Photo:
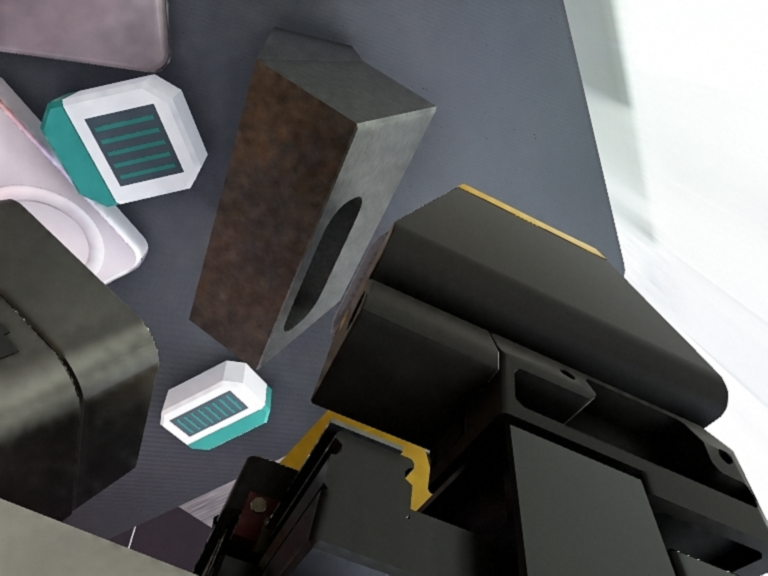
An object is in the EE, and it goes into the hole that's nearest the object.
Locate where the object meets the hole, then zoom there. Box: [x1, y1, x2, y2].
[190, 40, 500, 350]
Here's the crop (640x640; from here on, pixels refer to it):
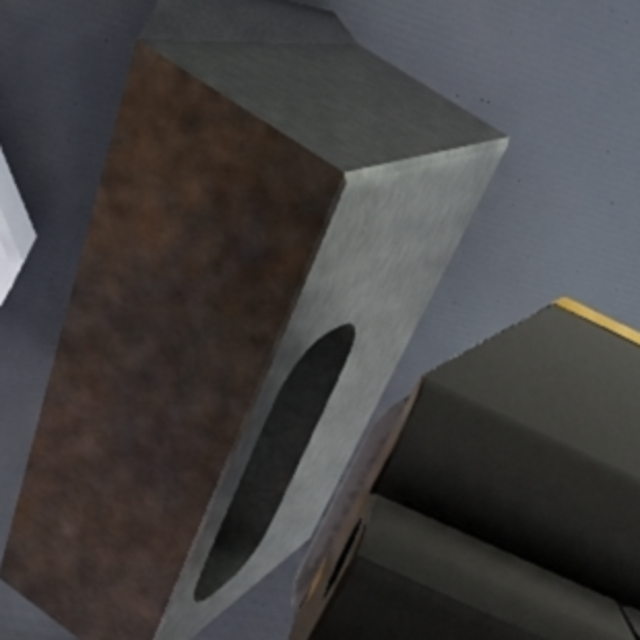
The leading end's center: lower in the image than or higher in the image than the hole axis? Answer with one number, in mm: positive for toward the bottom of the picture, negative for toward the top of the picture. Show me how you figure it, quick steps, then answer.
Leading end at [341, 494], hole at [271, 471]
Gap along the axis ≈ 11.9 mm
Pushed straight in, it lands at [281, 452]
Its miss has a component of 21.3 px toward the top of the picture
Scale that way ≈ 6.28 px/mm
Offset = 21.3 / 6.28 = 3.4 mm
So: -3.4
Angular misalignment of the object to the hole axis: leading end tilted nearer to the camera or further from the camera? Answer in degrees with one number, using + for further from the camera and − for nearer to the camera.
+2
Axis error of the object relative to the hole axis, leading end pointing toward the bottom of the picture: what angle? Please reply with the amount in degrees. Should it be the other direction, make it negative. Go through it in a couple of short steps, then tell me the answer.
Leading end at [341, 494]
10 mm back along its center line: [392, 531]
If it were straight, that would be at [393, 530]
The difference has a component of 1.5 px toward the bottom of the picture
At about 6.45 px/mm, that's 1.5 / 6.45 = 0.2 mm
Its back end leans asin(0.2 / 10) = 1° that way, so its leading end points toward the top of the picture
So: -1
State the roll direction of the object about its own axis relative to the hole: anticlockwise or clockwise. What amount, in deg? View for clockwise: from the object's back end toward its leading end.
anticlockwise, 1°
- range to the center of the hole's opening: 15.5 cm
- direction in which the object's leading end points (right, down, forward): [-0.80, -0.58, 0.17]
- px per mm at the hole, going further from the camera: 1.7
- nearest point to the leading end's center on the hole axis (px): [331, 513]
